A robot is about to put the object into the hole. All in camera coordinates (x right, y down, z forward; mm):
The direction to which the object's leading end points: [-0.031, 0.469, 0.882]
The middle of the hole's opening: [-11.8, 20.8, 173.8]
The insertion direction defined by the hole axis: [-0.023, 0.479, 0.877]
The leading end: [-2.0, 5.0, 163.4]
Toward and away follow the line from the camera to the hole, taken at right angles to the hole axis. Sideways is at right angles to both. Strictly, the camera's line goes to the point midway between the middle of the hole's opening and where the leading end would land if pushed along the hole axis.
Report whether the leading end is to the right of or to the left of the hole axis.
right

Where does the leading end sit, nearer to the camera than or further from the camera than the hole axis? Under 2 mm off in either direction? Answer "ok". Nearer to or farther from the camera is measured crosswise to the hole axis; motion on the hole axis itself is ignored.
further

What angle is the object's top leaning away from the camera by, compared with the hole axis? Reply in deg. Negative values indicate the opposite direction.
-1
